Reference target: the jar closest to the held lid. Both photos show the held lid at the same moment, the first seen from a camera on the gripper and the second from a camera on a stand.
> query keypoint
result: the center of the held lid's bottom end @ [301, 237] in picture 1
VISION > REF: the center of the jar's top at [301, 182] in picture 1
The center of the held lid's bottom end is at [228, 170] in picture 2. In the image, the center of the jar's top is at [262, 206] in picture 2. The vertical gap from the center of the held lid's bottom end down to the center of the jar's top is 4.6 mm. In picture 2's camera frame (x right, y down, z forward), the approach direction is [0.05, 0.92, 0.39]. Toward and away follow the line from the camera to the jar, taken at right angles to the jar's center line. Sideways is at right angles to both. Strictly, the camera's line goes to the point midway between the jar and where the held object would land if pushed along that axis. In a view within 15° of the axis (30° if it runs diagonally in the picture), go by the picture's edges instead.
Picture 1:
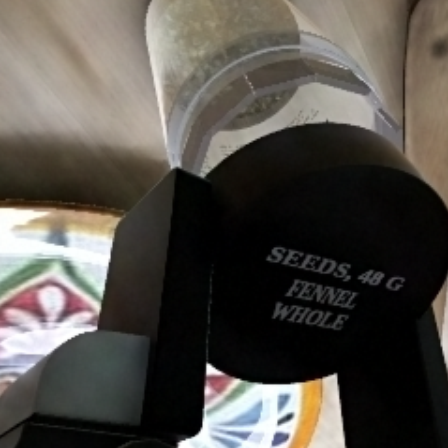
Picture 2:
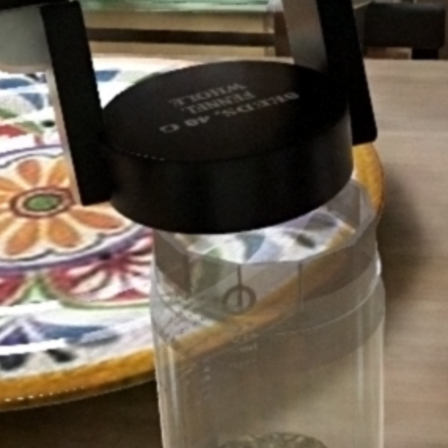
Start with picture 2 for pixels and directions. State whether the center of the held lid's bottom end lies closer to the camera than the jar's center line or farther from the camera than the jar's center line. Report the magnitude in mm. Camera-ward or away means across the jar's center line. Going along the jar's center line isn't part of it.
6.4 mm farther
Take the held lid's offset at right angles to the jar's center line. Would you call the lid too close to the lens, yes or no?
No
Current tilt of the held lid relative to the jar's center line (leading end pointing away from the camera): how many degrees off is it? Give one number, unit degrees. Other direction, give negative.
-0.2
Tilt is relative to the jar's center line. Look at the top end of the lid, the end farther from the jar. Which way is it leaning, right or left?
Left
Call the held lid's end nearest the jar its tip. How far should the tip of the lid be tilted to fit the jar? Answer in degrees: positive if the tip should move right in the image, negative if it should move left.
-3.0°
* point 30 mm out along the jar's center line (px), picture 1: [366, 295]
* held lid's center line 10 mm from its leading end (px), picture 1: [320, 274]
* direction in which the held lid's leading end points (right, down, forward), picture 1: [-0.29, -0.51, 0.81]
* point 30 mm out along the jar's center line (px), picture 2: [256, 54]
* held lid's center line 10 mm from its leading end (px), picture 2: [222, 122]
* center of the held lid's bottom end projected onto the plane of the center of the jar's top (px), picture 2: [229, 191]
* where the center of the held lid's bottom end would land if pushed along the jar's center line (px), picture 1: [294, 222]
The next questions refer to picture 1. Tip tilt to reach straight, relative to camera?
3.0° away from the camera.
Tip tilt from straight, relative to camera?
3.0° toward the camera.
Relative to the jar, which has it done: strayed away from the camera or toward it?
away
